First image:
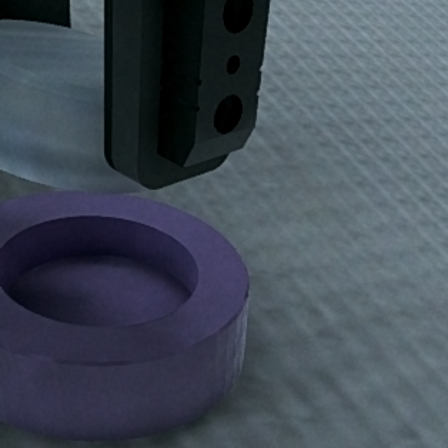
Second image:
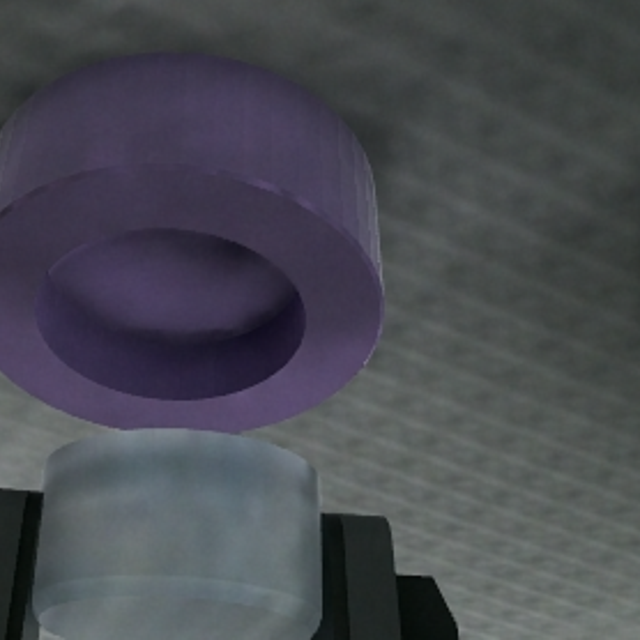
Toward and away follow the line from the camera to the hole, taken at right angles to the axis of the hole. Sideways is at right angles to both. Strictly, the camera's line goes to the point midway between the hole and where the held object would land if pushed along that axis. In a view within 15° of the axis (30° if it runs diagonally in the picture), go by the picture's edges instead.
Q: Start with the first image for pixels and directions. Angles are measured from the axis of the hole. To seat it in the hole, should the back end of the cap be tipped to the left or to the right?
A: left
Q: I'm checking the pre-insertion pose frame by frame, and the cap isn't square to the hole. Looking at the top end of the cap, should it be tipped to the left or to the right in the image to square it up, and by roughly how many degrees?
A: To the left, about 8°
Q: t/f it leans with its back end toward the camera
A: false
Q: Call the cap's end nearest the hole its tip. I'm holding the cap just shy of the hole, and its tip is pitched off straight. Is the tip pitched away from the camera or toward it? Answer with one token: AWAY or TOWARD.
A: TOWARD
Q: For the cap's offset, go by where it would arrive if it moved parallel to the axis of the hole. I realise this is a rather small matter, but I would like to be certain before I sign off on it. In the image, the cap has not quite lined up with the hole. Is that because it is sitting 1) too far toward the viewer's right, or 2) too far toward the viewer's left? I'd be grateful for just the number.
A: 2
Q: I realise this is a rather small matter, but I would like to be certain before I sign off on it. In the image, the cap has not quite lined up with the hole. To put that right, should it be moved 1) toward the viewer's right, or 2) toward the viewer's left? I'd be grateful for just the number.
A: 1
